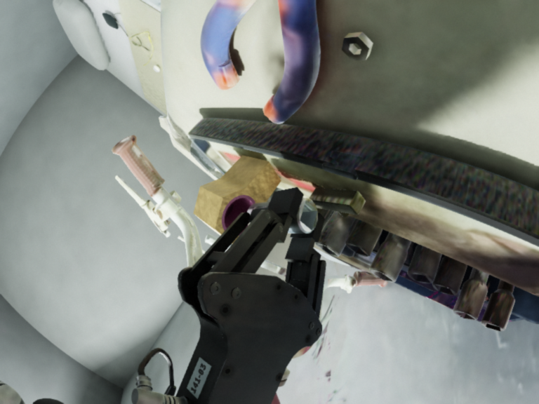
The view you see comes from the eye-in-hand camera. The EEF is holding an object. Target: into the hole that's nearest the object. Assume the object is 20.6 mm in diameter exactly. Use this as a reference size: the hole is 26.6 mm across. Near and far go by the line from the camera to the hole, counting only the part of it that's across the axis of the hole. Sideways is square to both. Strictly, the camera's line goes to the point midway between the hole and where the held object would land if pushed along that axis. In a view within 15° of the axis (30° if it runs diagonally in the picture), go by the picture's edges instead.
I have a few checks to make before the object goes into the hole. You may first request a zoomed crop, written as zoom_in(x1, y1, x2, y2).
zoom_in(190, 150, 340, 300)
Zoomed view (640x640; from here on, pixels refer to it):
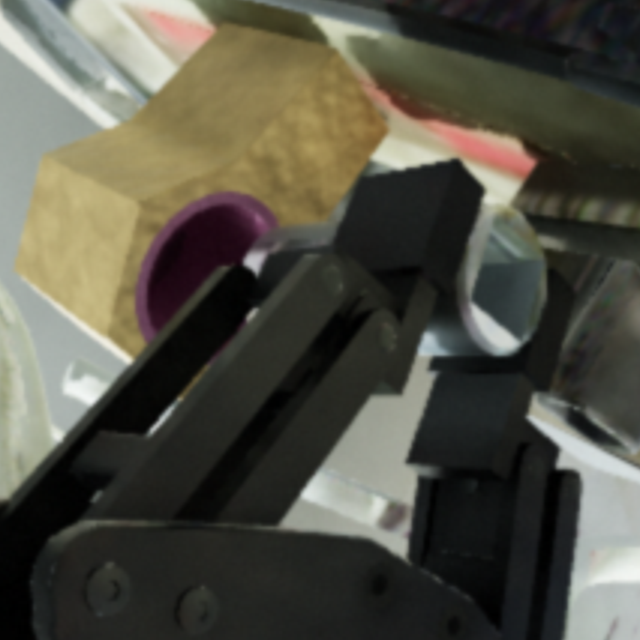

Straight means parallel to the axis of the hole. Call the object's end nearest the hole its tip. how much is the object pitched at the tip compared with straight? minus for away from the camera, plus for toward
-9°

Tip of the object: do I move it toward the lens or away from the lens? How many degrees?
Toward the lens, 9°

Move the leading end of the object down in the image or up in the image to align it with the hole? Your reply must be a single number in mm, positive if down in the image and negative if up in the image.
4.6

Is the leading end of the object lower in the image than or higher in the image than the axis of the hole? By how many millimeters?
4.6 mm higher

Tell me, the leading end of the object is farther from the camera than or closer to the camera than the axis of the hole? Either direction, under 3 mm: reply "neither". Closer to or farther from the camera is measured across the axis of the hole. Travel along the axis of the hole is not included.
Farther

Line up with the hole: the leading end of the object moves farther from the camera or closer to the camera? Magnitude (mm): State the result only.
8.1 mm closer
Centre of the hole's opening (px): [214, 281]
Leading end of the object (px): [285, 288]
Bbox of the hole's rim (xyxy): [146, 203, 277, 356]
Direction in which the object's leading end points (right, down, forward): [-0.70, 0.07, 0.71]
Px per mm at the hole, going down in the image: 6.0
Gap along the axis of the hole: 7.3 mm
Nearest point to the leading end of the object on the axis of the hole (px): [241, 296]
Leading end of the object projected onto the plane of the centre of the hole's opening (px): [258, 274]
